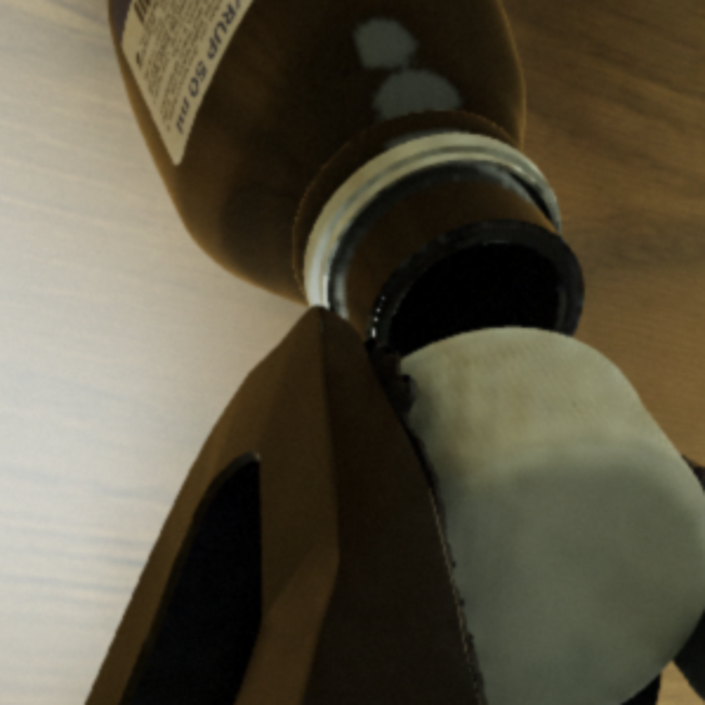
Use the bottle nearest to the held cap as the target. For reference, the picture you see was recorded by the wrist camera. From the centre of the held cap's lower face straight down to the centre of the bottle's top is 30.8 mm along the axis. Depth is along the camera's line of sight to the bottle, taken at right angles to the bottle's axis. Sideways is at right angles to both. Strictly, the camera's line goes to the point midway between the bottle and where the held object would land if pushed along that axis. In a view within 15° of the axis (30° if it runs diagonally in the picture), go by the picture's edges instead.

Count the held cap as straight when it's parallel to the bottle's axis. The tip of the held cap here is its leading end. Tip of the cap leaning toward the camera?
No

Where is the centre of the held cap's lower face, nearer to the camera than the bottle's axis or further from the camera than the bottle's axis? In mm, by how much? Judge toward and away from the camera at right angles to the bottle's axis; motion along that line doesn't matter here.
Nearer, 12.2 mm

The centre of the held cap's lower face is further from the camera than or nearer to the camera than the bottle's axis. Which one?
Nearer
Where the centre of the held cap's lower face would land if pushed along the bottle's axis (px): (366, 282)

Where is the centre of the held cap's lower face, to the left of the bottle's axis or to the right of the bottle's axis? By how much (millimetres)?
Left, 7.4 mm

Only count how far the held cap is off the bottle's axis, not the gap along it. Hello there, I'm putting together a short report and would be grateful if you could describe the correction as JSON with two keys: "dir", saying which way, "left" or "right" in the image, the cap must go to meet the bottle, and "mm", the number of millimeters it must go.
{"dir": "right", "mm": 7.4}
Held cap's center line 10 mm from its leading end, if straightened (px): (526, 566)
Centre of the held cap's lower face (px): (479, 484)
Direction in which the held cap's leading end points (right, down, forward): [-0.27, -0.47, 0.84]
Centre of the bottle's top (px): (478, 324)
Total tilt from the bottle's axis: 8°
